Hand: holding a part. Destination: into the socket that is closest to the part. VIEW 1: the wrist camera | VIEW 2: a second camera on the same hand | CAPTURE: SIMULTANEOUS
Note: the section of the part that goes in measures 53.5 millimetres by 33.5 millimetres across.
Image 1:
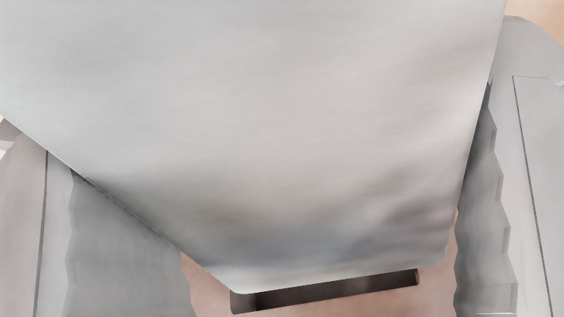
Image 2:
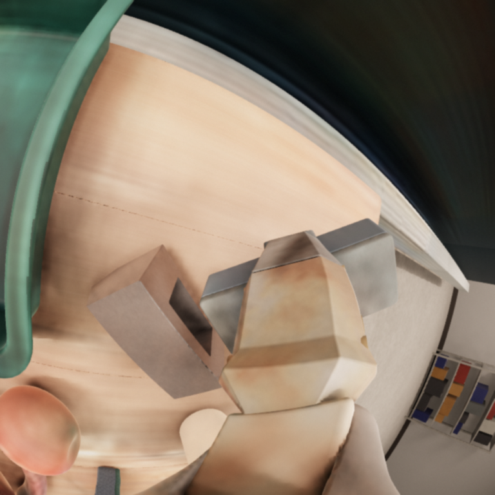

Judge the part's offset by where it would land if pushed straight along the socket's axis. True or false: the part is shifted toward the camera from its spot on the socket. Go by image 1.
True
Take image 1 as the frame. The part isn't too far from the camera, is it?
No, it isn't.
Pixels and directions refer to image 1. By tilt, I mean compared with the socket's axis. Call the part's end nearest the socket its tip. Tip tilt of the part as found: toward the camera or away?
As found, the tip is tilted 7.3° away from the camera.
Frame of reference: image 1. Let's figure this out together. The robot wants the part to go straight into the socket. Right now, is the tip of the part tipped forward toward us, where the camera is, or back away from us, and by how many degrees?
Back away from us, 7.3 degrees.
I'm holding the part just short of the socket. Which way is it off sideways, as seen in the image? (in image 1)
Right.
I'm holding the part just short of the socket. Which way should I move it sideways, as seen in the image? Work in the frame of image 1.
Left.
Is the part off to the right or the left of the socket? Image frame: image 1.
It's off to the right.
